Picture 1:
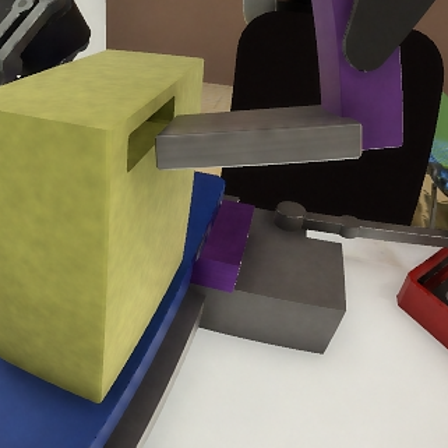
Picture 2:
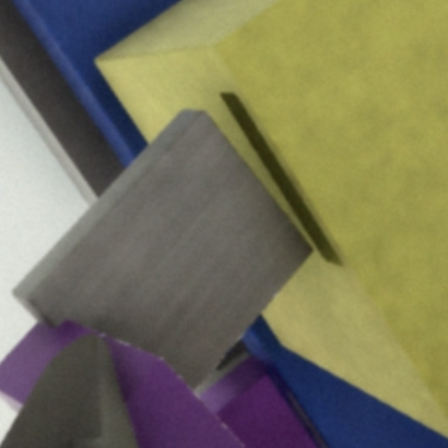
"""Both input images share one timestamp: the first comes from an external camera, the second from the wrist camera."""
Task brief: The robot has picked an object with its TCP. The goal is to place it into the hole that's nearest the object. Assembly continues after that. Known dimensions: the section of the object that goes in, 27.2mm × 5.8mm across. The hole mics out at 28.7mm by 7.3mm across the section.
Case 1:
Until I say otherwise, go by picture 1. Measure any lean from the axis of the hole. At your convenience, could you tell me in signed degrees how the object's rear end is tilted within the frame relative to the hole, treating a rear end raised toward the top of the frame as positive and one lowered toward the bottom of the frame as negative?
+13°
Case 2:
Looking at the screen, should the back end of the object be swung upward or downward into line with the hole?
downward
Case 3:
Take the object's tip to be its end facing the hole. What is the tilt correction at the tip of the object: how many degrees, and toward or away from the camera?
5° away from the camera
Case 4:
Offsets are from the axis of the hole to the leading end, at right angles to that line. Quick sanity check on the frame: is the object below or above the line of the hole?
Below
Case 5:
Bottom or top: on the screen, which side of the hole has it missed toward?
bottom
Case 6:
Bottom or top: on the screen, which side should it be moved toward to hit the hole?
top
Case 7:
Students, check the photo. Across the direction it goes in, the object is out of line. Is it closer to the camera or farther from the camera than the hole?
Closer
